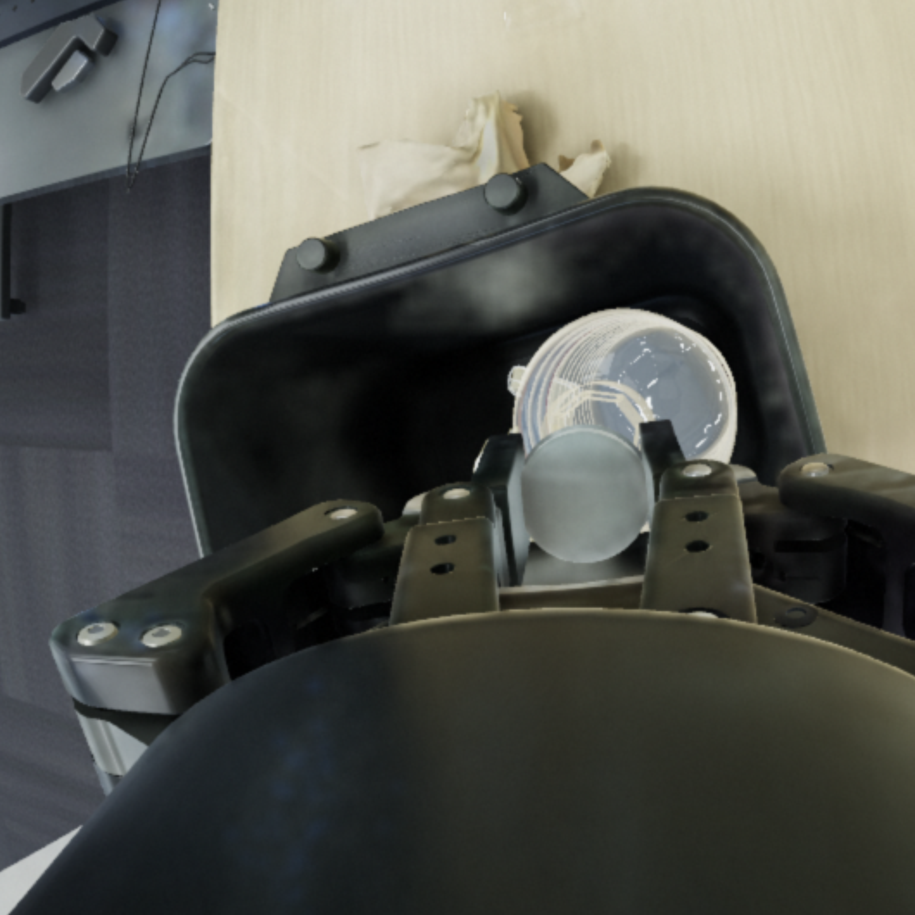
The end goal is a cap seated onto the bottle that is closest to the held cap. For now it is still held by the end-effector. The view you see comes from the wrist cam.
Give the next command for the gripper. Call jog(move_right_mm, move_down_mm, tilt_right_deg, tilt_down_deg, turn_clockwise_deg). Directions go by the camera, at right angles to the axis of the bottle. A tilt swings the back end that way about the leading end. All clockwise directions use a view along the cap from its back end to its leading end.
jog(0.2, -10.3, -9, 3, 0)
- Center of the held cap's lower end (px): (585, 491)
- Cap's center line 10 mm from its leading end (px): (583, 497)
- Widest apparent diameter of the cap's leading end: 136 px
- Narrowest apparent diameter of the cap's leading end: 133 px
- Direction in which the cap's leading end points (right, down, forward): [0.12, 0.15, 0.98]
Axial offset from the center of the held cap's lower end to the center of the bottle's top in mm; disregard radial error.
Hard to tell when looking along the axis: probably 0 to 19 mm. A look from the side would help.
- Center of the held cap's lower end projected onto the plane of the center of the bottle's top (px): (592, 484)
